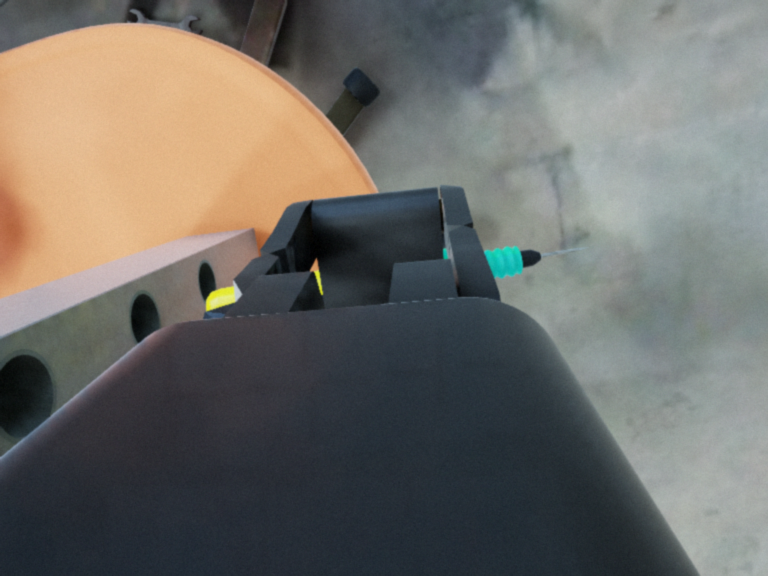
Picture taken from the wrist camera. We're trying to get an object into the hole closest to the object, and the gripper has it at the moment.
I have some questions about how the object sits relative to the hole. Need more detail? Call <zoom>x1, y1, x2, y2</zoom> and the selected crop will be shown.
<zoom>90, 250, 250, 410</zoom>
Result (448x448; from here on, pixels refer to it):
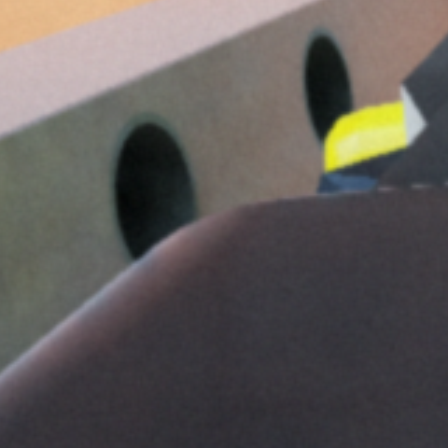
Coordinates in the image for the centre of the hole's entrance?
(156, 200)
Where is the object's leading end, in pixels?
(333, 181)
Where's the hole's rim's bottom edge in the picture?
(165, 279)
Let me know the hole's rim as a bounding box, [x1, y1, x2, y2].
[115, 123, 194, 279]
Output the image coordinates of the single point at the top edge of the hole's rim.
(148, 122)
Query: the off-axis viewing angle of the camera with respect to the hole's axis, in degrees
63
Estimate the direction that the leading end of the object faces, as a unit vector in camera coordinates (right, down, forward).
[-0.98, 0.17, -0.09]
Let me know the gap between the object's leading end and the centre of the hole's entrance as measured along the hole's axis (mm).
24
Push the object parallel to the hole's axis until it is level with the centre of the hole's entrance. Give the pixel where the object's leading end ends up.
(140, 203)
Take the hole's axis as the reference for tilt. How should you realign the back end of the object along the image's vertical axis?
Tilt it down
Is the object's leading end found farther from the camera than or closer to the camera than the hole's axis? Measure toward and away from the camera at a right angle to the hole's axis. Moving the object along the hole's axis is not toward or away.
closer
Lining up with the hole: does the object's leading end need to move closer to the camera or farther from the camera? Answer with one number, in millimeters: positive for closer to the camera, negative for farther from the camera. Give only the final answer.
-4
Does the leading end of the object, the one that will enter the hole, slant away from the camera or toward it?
toward
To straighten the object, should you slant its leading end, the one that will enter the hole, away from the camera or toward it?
away
